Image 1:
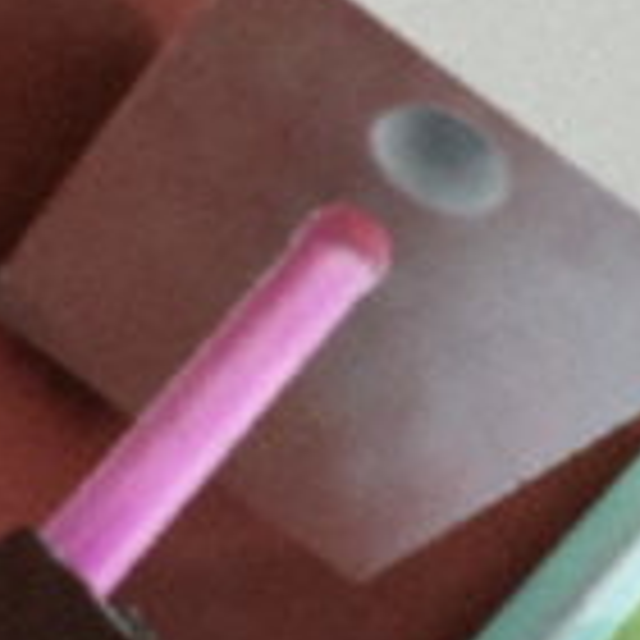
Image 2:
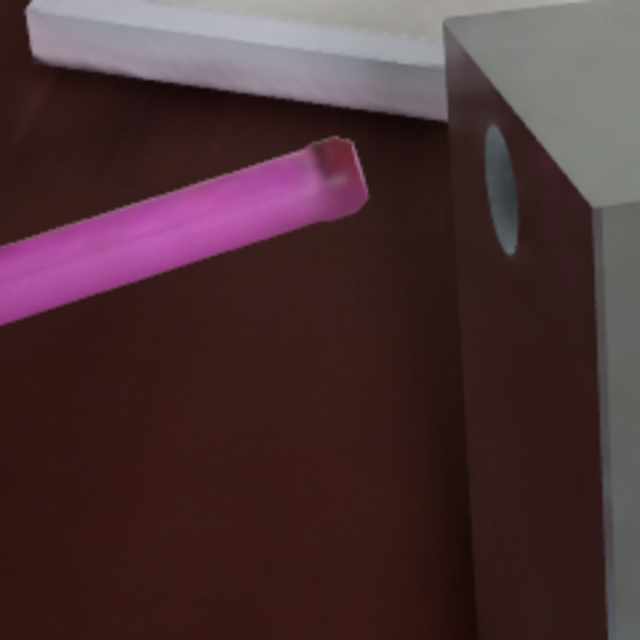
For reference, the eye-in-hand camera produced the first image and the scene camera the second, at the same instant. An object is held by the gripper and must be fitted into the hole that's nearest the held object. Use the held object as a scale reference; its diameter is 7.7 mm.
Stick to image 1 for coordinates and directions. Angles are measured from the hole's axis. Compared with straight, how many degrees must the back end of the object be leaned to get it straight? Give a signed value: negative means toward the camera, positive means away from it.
-12°

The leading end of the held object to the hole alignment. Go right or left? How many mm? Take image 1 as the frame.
2.7 mm right

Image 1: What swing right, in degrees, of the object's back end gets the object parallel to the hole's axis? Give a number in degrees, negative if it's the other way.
8

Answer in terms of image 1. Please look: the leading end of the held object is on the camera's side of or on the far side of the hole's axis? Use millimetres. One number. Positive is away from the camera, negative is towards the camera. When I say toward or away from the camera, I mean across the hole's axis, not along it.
-3.5
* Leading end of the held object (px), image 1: (361, 228)
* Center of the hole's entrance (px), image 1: (437, 160)
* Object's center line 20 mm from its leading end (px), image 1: (218, 395)
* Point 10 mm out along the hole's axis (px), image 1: (391, 236)
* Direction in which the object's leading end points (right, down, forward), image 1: [0.65, -0.70, 0.31]
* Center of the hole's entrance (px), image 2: (500, 189)
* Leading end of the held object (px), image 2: (360, 169)
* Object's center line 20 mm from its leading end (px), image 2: (162, 233)
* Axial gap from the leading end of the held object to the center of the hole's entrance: 13.4 mm
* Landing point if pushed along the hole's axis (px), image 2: (491, 150)
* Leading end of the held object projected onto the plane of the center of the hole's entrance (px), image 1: (424, 124)

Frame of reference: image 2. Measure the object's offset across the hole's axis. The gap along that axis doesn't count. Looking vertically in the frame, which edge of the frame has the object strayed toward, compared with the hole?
The top edge

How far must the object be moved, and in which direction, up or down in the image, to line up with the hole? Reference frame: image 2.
3.9 mm down
